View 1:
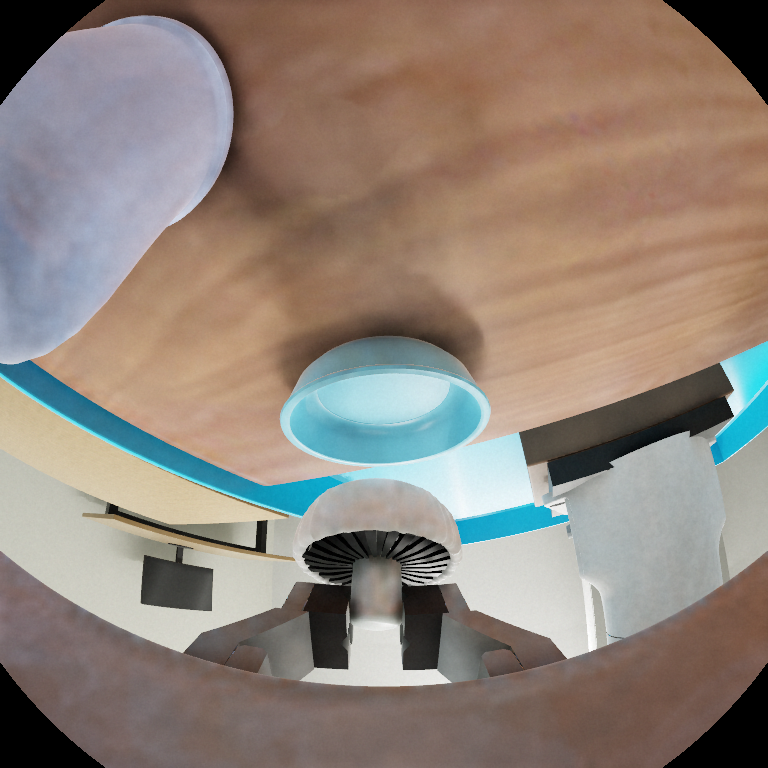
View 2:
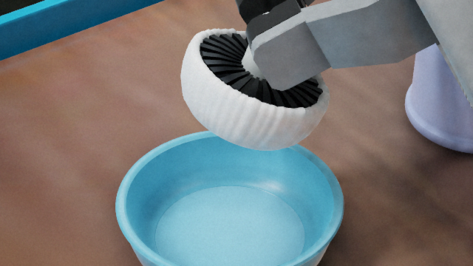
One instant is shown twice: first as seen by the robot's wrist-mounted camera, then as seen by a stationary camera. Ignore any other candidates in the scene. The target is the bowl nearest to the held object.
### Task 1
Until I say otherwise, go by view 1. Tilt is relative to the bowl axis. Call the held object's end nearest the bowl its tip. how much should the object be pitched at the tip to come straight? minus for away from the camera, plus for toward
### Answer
+22°
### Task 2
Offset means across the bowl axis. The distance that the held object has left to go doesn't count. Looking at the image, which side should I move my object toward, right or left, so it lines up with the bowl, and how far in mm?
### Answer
Right, 3.7 mm
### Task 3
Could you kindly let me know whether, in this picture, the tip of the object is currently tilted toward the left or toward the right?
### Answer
The tip is tilted toward the right.
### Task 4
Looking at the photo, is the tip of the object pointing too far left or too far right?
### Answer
It's pointing too far right.
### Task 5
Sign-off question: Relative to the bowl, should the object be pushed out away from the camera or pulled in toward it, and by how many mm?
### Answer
Out away from the camera, 3.6 mm
